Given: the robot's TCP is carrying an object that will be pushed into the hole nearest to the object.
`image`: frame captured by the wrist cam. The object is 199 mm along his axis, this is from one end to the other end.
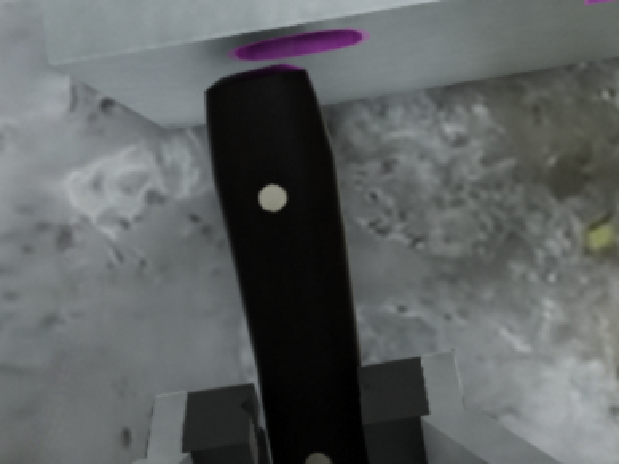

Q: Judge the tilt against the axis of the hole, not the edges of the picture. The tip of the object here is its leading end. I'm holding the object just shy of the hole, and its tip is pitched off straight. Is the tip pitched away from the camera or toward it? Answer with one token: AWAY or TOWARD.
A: TOWARD

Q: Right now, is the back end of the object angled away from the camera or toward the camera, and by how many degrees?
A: Away from the camera, 10 degrees

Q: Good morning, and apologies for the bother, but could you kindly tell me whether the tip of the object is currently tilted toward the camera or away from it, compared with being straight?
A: Toward

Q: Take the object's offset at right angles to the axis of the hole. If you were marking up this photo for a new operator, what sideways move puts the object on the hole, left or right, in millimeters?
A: Right, 6 mm

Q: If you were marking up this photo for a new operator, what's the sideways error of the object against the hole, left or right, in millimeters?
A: Left, 6 mm
